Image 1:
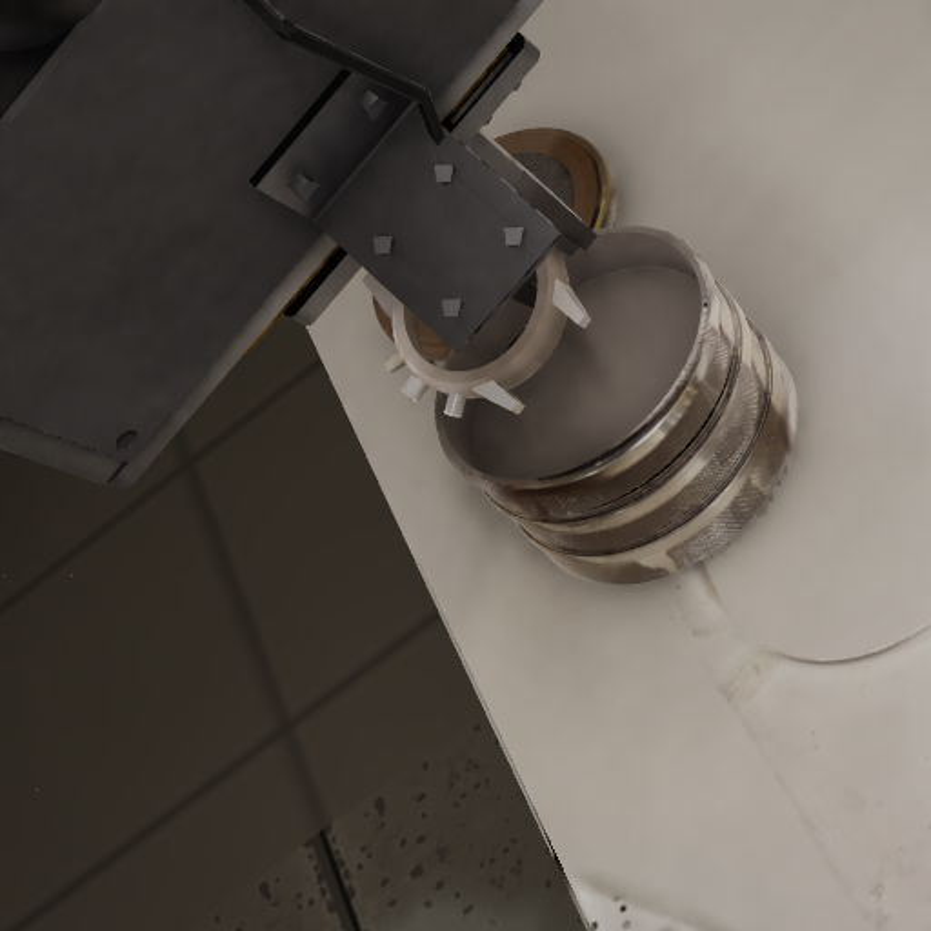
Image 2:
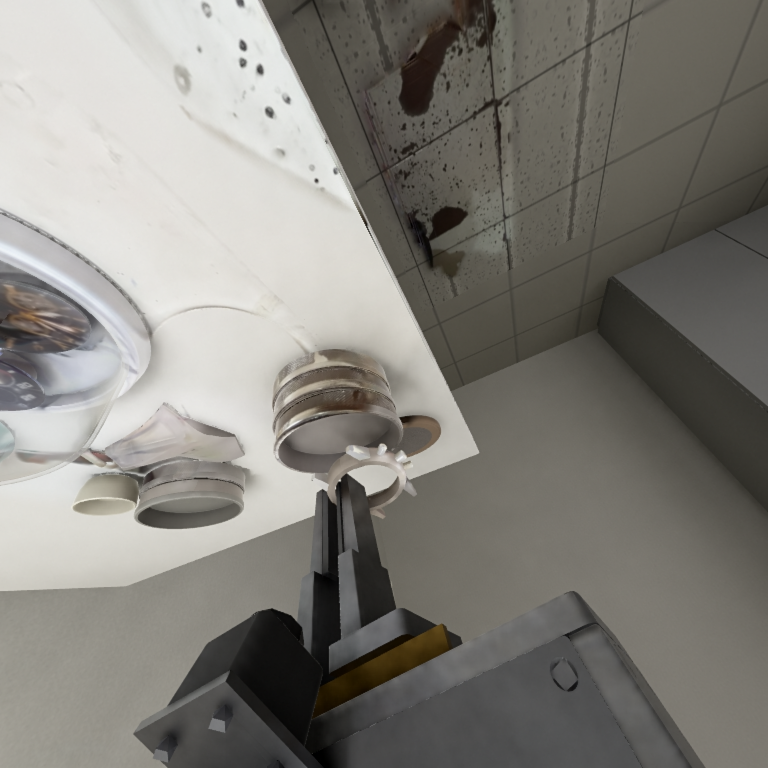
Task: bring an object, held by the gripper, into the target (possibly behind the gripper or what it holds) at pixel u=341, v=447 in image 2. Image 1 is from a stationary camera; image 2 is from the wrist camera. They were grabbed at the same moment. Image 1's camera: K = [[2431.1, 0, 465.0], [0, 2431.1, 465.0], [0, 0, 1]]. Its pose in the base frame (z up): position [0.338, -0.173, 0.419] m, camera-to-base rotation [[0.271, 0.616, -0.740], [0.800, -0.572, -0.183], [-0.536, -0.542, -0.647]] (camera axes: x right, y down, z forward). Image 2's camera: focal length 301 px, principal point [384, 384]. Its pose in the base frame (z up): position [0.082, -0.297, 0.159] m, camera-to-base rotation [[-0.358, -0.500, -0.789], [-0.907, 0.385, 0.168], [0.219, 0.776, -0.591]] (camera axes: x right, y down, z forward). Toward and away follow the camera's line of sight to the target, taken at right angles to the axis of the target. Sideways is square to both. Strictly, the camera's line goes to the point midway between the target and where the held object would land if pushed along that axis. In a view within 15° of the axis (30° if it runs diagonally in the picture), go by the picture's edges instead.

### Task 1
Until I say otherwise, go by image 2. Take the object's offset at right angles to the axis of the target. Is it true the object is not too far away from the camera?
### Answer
No

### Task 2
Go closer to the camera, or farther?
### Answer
Closer.

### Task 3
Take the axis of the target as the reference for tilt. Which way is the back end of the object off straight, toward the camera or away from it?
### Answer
Toward the camera, by 20°.

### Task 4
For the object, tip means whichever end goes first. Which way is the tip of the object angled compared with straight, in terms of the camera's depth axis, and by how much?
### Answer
Away from the camera, 20°
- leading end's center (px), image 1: [490, 310]
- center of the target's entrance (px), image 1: [568, 352]
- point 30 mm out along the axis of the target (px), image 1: [493, 268]
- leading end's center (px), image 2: [365, 474]
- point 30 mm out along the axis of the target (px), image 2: [350, 504]
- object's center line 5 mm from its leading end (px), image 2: [366, 481]
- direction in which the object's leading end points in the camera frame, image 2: [-0.19, -0.53, 0.83]
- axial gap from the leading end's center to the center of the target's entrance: 15.7 mm
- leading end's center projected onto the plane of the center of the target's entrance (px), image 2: [360, 446]
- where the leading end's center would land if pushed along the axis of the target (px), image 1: [529, 353]

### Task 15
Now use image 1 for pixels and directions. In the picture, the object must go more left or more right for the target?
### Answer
More right

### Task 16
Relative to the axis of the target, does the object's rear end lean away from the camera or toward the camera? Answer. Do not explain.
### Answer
toward

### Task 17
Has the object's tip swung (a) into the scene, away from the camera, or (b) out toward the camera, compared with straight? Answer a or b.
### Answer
a
